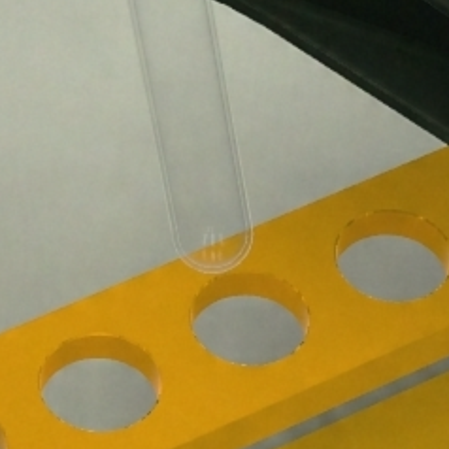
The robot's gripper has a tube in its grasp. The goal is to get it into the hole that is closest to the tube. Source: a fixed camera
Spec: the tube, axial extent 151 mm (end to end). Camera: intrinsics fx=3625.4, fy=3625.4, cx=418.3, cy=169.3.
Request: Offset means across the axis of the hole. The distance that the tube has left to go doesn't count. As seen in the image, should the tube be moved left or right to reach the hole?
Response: Right
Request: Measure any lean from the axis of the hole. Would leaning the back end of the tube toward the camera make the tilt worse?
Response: No
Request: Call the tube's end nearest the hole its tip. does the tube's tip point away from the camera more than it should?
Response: no
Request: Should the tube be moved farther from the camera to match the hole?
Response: No
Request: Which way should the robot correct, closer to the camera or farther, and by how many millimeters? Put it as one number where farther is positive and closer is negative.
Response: -4 mm
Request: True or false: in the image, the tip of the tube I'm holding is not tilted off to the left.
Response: True
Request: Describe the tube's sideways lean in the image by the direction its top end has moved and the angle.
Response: Left, 12°
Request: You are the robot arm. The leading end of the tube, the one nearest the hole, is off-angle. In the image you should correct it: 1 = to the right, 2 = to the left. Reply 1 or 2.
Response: 2
